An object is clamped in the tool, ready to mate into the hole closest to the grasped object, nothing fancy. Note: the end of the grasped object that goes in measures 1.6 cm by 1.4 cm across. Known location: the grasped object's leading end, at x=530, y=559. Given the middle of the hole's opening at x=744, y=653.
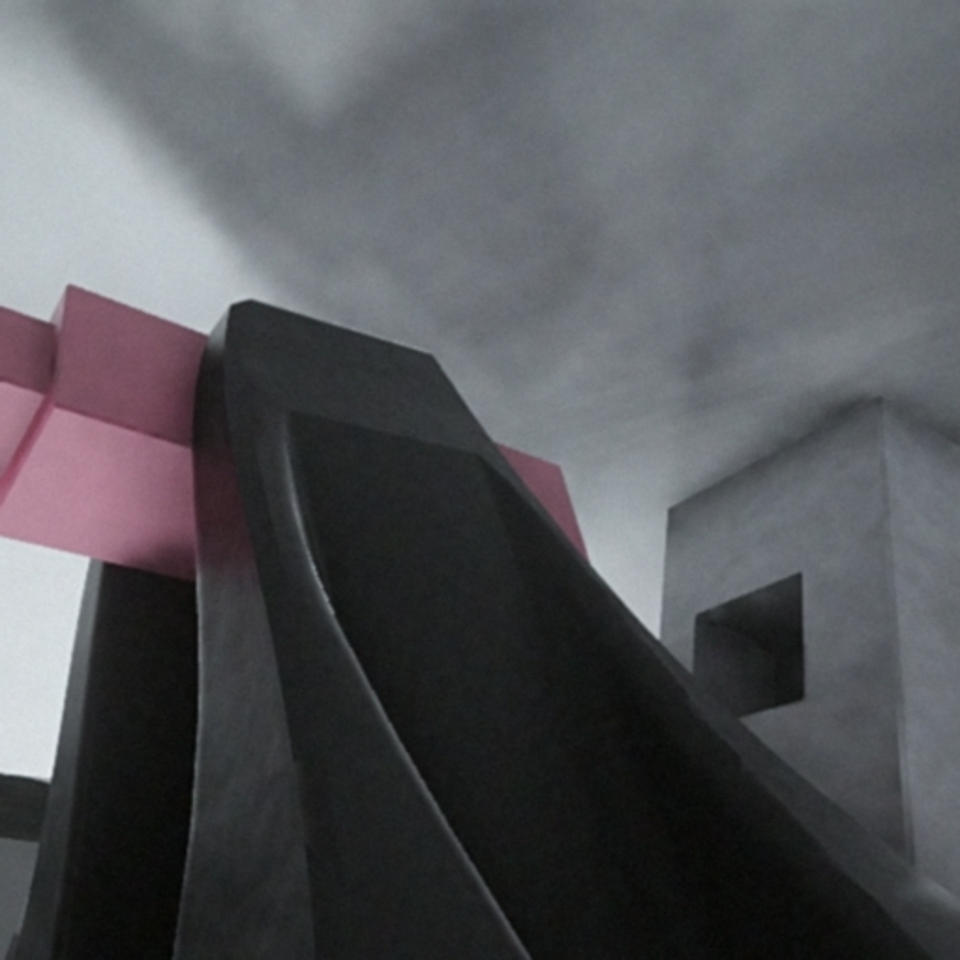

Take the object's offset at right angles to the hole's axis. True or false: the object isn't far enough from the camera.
False
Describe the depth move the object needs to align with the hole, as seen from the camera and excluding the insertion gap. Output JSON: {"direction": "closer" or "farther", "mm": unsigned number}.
{"direction": "closer", "mm": 7}
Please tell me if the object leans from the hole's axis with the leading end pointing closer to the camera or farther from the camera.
Farther
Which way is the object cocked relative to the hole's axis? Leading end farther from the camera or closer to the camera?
Farther
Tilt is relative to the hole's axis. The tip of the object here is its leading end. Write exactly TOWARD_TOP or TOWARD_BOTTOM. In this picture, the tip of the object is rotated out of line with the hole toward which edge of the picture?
TOWARD_TOP
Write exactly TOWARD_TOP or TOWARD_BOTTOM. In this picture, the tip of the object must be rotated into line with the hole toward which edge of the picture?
TOWARD_BOTTOM
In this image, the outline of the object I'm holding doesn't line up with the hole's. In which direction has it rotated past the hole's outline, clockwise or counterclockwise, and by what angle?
Counterclockwise, 18°.
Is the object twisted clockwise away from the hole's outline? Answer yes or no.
No
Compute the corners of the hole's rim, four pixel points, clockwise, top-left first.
x=695, y=614, x=802, y=570, x=804, y=699, x=689, y=732
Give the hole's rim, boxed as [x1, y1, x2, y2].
[689, 570, 804, 732]
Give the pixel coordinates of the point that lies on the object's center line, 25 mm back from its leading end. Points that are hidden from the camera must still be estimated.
x=325, y=497
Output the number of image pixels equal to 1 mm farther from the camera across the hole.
6.1
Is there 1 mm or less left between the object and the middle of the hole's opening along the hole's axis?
No
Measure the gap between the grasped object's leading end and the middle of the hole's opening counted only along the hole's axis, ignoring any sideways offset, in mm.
26
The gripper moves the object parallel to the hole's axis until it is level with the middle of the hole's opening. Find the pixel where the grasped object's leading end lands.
x=709, y=641
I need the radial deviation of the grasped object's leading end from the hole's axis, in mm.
7
